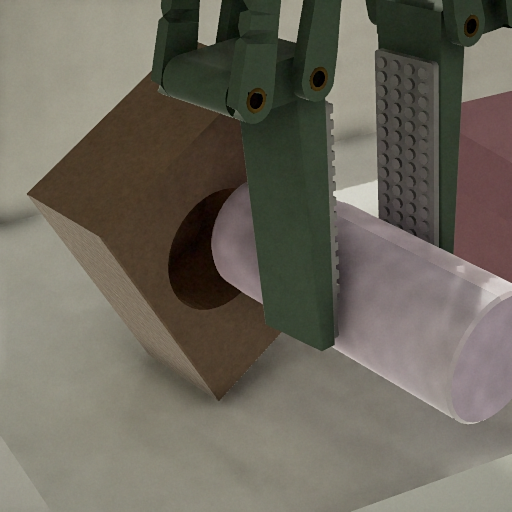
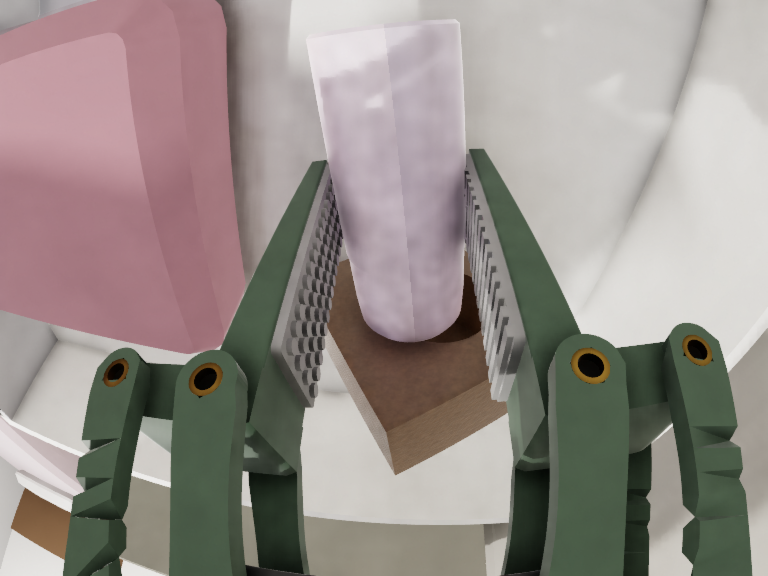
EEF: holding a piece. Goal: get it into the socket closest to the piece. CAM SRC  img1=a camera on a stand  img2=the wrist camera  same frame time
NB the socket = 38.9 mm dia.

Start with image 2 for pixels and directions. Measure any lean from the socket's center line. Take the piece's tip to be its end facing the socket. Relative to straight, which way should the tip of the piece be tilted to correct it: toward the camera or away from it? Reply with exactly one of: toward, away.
away
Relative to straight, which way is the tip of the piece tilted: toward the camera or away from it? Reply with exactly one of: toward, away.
toward
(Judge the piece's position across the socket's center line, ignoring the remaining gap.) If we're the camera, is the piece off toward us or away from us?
toward us
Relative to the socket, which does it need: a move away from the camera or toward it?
away
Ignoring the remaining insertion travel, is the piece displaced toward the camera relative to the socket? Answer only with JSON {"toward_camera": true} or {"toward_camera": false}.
{"toward_camera": true}
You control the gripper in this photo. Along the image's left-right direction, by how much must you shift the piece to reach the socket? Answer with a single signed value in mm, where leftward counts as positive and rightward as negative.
-11.3 mm
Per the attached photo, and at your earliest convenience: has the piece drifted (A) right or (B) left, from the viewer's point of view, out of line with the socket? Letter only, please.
B
